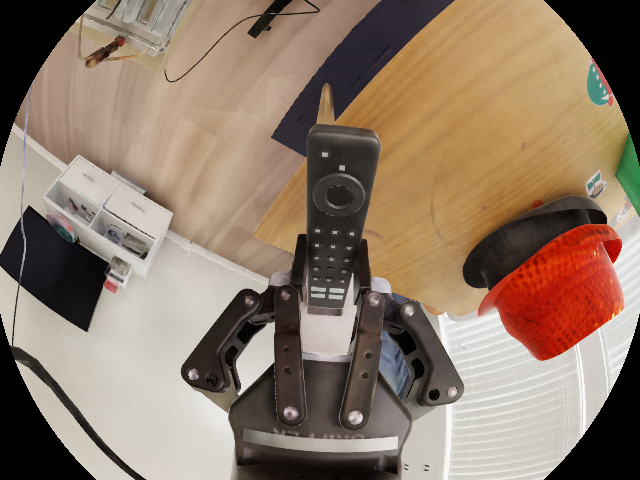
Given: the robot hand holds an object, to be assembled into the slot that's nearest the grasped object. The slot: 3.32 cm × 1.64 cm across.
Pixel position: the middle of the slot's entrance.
x=325, y=306

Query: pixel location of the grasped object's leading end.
x=325, y=301

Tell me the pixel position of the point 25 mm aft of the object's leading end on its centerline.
x=327, y=286

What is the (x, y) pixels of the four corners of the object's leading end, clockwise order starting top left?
x=310, y=293, x=342, y=295, x=341, y=309, x=308, y=307

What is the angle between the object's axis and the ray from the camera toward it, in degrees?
29

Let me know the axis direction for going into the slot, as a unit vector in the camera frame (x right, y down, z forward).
[-0.04, 0.59, 0.80]

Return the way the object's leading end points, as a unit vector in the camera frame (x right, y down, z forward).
[-0.04, 0.69, 0.72]

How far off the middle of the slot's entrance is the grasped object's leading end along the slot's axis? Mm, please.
Unclear at this size: roughly 0 to 11 mm. A closer look would settle it.

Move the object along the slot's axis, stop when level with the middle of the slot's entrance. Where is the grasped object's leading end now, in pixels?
x=325, y=302

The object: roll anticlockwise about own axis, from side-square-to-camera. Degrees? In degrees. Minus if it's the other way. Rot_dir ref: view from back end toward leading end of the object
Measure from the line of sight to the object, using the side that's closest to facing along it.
3

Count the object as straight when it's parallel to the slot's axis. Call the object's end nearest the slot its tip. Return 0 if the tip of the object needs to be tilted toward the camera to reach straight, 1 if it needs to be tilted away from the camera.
1

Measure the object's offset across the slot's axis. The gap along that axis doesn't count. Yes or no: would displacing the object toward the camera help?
Yes
